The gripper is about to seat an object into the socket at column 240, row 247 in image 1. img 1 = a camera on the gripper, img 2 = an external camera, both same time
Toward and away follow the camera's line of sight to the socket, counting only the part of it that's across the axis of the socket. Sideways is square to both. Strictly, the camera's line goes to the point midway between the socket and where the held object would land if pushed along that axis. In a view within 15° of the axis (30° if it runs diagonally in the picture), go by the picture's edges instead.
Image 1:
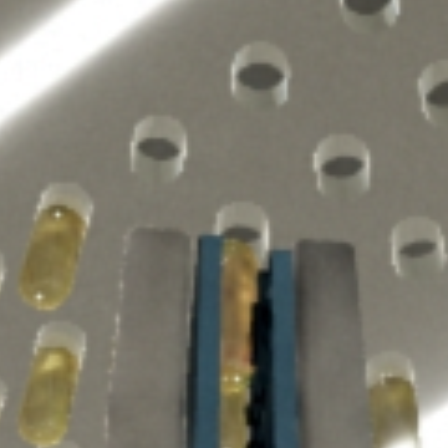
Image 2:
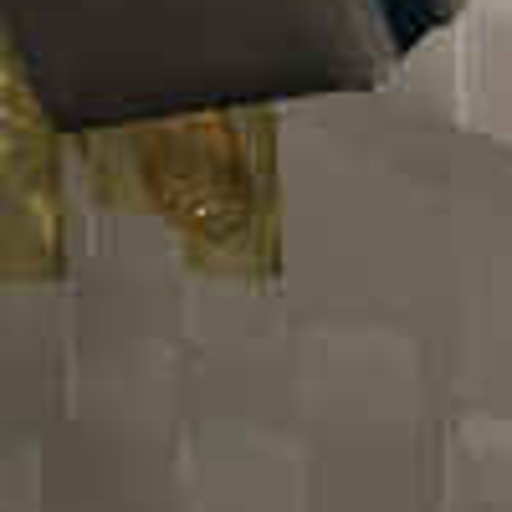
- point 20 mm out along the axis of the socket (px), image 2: [108, 60]
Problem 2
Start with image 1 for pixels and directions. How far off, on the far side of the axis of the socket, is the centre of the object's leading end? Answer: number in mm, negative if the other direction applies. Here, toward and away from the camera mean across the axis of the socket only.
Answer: -5.8
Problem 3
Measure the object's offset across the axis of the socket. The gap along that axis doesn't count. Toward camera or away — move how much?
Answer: 5.8 mm away from the camera.
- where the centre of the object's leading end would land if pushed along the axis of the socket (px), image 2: [220, 362]
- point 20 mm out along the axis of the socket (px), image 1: [235, 351]
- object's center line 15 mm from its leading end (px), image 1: [227, 353]
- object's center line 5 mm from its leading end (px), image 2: [192, 165]
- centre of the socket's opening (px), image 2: [118, 345]
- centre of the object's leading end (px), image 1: [232, 246]
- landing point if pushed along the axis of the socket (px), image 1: [234, 206]
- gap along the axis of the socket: 8.4 mm
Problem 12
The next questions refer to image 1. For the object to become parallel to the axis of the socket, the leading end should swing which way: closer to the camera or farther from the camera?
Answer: farther
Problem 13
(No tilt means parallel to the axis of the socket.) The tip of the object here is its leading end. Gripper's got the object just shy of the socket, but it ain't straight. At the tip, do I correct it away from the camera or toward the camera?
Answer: Away
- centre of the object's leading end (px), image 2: [216, 239]
